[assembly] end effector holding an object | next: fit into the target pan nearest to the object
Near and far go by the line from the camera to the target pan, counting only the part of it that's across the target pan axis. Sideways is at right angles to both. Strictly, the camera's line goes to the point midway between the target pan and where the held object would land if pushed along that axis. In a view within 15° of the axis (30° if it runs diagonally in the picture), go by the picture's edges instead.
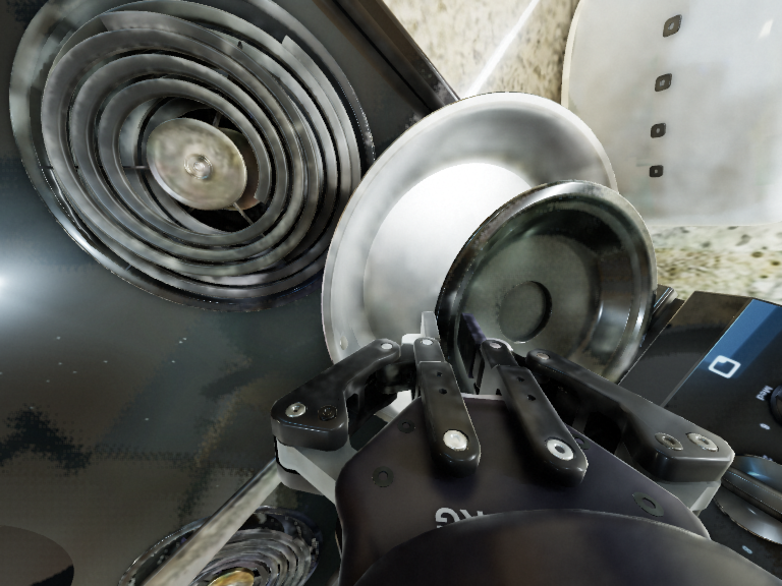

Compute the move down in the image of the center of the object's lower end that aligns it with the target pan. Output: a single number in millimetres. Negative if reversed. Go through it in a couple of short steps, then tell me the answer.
Leading end at (521, 310), target pan at (493, 293)
Gap along the axis ≈ 36.8 mm
Pushed straight in, it lands at (490, 295)
Its miss has a component of 2.4 px down in the image
Scale that way ≈ 1.09 px/mm
Offset = 2.4 / 1.09 = 2.2 mm
Answer: -2.2
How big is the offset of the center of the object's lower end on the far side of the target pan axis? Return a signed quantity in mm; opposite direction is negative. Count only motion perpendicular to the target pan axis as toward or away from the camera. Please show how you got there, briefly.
Leading end at (521, 310), target pan at (493, 293)
Gap along the axis ≈ 36.8 mm
Pushed straight in, it lands at (490, 295)
Its miss has a component of 1.4 px toward the camera
Scale that way ≈ 0.79 px/mm
Offset = 1.4 / 0.79 = 1.8 mm
Answer: -1.8
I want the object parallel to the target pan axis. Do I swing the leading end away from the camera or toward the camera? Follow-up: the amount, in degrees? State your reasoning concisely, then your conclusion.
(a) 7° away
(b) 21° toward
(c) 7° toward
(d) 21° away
Leading end at (521, 310)
30 mm back along its center line: (551, 324)
If it were straight, that would be at (553, 327)
The difference has a component of 3.3 px toward the camera
At about 0.88 px/mm, that's 3.3 / 0.88 = 3.8 mm
Its back end leans asin(3.8 / 30) = 7° that way, so its leading end points away from the camera
Answer: c
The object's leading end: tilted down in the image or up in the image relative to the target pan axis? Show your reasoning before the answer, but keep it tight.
Leading end at (521, 310)
30 mm back along its center line: (551, 324)
If it were straight, that would be at (553, 327)
The difference has a component of 1.6 px up in the image
At about 1.43 px/mm, that's 1.6 / 1.43 = 1.1 mm
Its back end leans asin(1.1 / 30) = 2° that way, so its leading end points down in the image
Answer: Down
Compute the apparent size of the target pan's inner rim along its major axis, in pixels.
344 px
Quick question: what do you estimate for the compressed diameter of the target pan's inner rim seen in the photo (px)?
260 px
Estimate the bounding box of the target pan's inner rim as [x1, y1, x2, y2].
[327, 100, 612, 425]
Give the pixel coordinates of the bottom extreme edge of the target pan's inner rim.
(418, 425)
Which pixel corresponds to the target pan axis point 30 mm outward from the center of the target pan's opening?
(517, 305)
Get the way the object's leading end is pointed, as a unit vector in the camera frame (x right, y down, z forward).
[-0.25, -0.25, 0.93]
